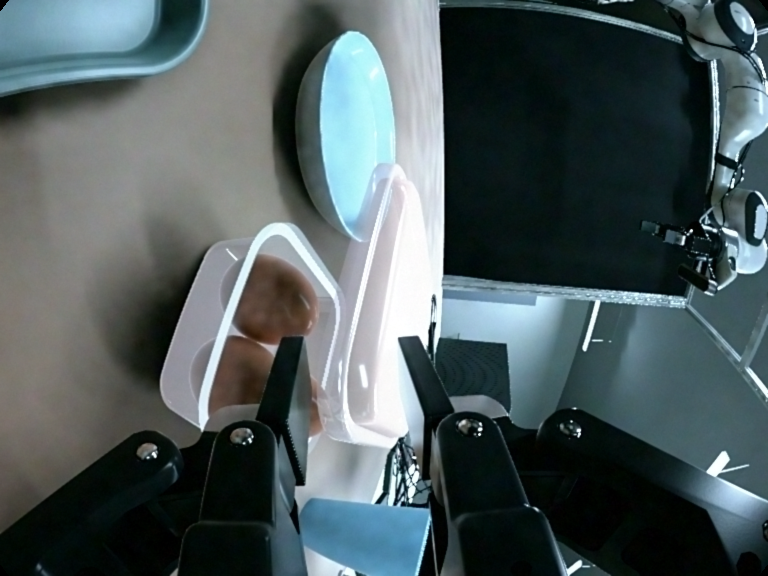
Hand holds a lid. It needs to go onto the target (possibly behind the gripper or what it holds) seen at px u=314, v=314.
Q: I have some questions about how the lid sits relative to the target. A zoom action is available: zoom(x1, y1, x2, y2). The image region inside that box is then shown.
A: zoom(140, 50, 600, 510)
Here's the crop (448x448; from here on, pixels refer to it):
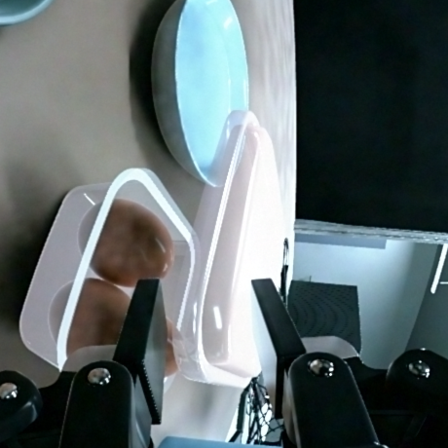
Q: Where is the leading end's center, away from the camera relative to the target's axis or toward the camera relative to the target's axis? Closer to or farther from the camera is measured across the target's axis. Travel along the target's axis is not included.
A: away
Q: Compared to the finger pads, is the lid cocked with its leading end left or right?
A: left
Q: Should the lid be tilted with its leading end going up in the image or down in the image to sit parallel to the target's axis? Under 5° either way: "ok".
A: ok
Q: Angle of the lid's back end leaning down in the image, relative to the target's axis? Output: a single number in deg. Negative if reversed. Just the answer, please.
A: -1
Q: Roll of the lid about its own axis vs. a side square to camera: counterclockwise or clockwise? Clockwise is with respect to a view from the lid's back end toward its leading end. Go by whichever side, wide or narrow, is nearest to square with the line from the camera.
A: clockwise
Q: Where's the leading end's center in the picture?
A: (238, 264)
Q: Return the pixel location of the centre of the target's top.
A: (170, 257)
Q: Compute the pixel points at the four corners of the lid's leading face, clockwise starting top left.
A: (236, 86), (268, 225), (240, 389), (155, 371)
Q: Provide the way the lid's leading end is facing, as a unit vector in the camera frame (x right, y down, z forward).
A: [-0.96, -0.06, 0.26]
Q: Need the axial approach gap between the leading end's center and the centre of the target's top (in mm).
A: 31
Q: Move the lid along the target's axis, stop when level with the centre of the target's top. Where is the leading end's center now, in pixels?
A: (173, 256)
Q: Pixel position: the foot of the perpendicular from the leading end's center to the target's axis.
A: (237, 265)
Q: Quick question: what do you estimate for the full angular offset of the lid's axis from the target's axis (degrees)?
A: 1
